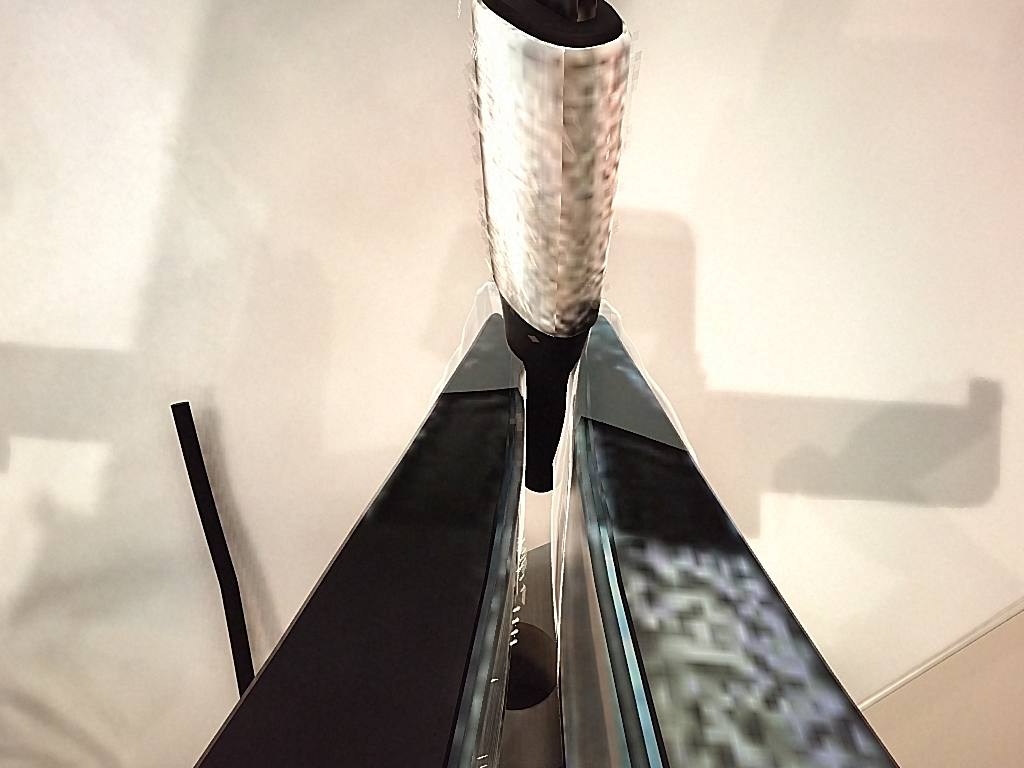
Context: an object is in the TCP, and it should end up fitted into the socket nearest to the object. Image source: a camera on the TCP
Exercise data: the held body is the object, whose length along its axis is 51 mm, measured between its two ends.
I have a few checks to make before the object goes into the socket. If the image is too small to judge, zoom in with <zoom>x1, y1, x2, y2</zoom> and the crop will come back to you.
<zoom>110, 138, 740, 768</zoom>
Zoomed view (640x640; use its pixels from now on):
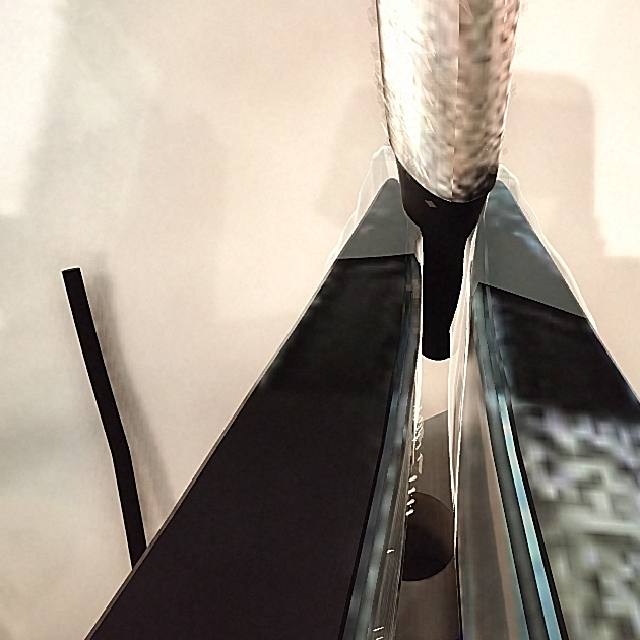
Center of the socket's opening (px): x=409, y=533
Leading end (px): x=437, y=342
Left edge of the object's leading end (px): x=415, y=344
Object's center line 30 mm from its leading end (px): x=441, y=96
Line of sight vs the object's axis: 32 degrees
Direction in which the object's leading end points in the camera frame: [0.03, 0.64, 0.77]
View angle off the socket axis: 34 degrees
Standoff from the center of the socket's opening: 19.6 mm
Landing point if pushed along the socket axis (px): x=449, y=469
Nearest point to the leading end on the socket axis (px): x=389, y=403
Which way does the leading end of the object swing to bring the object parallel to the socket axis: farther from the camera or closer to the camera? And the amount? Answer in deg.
Closer, 17 degrees
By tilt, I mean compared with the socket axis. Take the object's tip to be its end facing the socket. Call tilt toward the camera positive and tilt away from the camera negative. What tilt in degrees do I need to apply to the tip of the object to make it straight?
+17°
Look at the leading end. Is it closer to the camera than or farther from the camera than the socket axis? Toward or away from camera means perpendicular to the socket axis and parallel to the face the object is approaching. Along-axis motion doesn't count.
Farther
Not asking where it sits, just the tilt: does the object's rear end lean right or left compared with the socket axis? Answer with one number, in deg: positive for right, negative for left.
2
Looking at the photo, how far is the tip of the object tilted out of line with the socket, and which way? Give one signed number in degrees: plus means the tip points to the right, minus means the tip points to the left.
-2°
